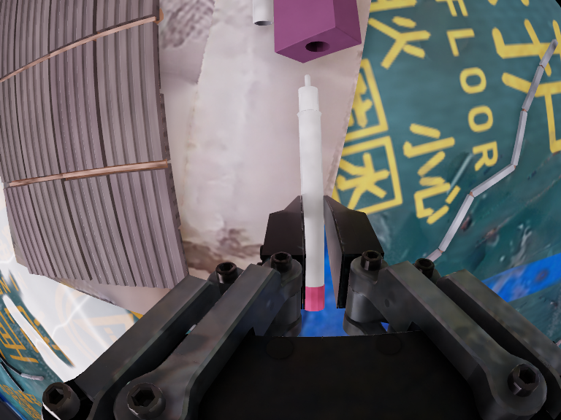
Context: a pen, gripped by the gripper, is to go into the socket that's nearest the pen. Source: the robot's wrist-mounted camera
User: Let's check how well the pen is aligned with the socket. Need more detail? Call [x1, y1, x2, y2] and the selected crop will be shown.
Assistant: [250, 30, 390, 170]
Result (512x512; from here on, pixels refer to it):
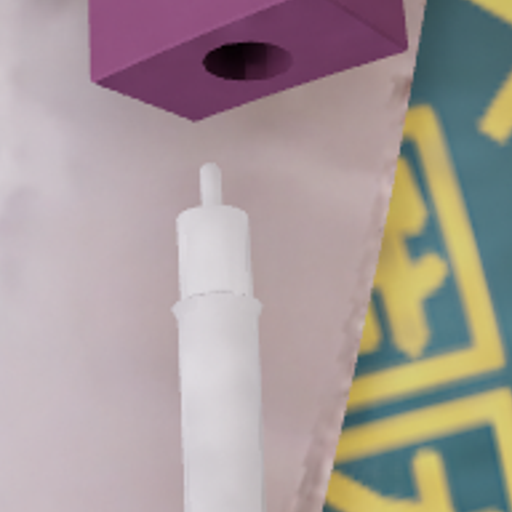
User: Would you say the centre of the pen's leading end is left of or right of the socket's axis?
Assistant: left
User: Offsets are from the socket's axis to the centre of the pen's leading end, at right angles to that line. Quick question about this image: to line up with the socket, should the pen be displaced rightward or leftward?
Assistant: It should be displaced rightward.
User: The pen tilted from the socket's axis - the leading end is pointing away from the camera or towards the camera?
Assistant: away
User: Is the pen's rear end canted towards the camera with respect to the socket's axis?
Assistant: yes
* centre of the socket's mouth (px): (248, 62)
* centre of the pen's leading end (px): (209, 163)
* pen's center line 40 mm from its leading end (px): (223, 447)
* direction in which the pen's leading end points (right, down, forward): [-0.03, -1.00, -0.01]
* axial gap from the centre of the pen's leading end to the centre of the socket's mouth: 15.3 mm
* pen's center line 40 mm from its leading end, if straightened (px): (218, 450)
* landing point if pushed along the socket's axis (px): (205, 65)
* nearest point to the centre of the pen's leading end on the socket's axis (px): (253, 160)
